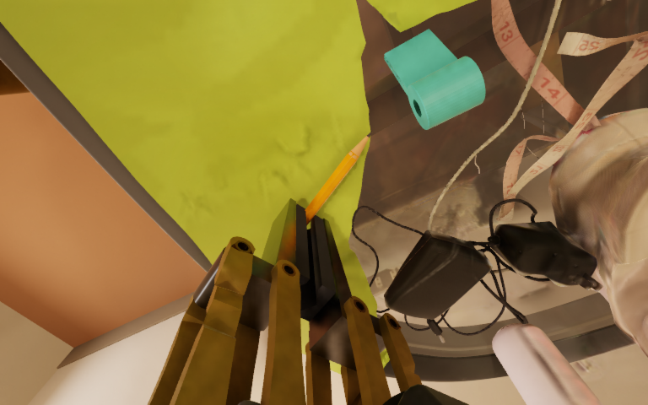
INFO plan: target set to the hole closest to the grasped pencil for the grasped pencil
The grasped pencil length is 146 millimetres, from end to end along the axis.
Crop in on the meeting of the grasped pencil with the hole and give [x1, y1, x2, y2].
[310, 40, 470, 200]
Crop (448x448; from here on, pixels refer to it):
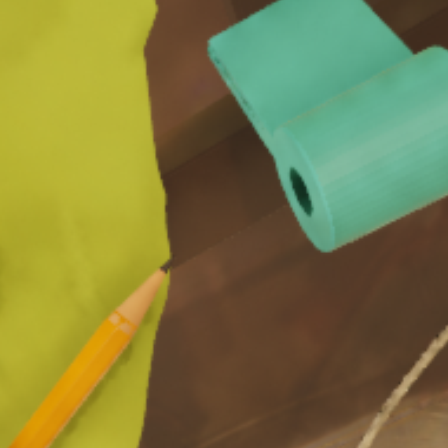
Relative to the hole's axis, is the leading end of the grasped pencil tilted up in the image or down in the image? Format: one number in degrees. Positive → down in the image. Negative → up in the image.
-27
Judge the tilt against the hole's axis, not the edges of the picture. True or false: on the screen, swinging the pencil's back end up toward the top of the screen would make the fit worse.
False
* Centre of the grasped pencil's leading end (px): (174, 256)
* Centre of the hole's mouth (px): (300, 192)
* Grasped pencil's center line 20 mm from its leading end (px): (114, 334)
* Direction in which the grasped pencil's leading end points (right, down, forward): [0.59, -0.76, -0.28]
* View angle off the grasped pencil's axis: 88°
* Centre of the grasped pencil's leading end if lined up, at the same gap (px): (174, 255)
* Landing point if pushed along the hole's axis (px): (301, 191)
